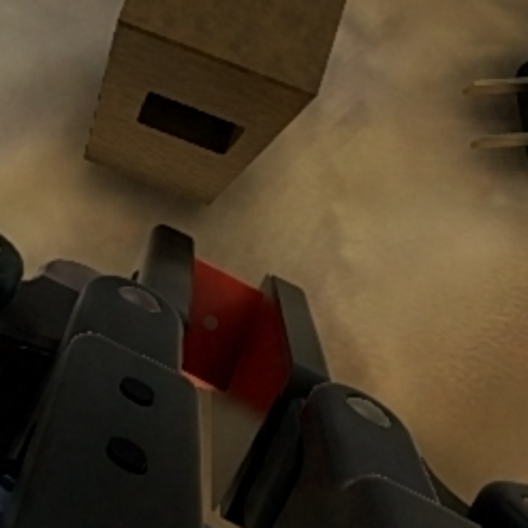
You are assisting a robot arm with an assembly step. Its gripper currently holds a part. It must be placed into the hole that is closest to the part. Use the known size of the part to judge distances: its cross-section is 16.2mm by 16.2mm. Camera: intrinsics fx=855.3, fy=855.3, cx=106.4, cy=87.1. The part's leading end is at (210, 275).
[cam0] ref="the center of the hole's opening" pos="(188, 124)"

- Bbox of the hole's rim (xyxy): [135, 90, 247, 155]
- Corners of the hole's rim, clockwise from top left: (148, 90), (247, 128), (224, 155), (135, 121)
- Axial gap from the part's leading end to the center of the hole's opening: 22.5 mm
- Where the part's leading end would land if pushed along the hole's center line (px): (251, 150)
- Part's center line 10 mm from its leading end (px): (187, 333)

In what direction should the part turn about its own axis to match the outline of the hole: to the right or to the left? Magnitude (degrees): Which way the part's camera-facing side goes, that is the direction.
11° left
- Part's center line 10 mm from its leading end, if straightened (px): (191, 334)
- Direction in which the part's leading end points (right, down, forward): [0.42, -0.85, 0.34]

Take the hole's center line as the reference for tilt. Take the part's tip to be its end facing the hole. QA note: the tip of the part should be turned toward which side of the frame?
Left

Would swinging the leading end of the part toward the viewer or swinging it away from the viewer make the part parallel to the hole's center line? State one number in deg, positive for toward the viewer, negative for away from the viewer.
0

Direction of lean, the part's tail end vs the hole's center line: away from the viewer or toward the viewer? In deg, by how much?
0°

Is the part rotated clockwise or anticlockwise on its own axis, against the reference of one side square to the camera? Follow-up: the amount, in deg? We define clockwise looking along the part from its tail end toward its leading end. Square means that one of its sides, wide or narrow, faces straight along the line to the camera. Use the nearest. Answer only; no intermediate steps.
19° clockwise
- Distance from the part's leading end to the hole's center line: 11.7 mm
